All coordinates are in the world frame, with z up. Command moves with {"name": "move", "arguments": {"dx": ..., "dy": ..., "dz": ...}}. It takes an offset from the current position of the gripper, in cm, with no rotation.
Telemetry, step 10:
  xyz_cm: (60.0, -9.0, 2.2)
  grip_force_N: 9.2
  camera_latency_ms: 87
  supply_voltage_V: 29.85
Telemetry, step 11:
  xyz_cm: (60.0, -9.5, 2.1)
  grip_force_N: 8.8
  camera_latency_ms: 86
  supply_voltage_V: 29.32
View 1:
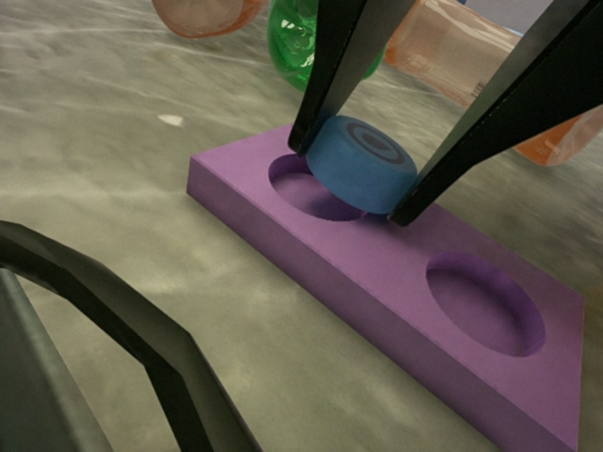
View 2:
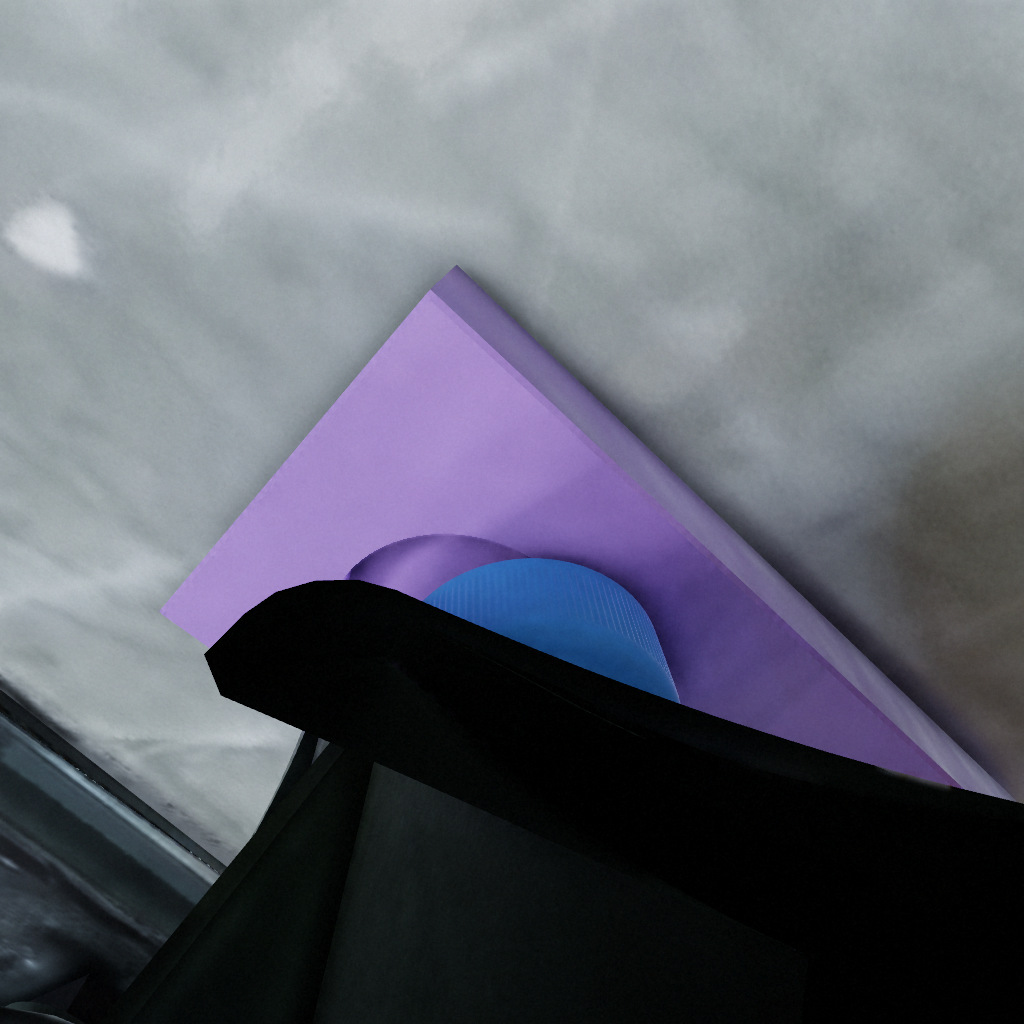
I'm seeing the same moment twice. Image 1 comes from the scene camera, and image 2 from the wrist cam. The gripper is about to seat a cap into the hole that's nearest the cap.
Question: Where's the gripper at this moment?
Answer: (60.0, -9.5, 2.1)

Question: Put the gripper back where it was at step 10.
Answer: {"name": "move", "arguments": {"dx": 0.0, "dy": 0.5, "dz": 0.1}}

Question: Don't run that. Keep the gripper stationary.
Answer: {"name": "move", "arguments": {"dx": 0.0, "dy": 0.0, "dz": 0.0}}
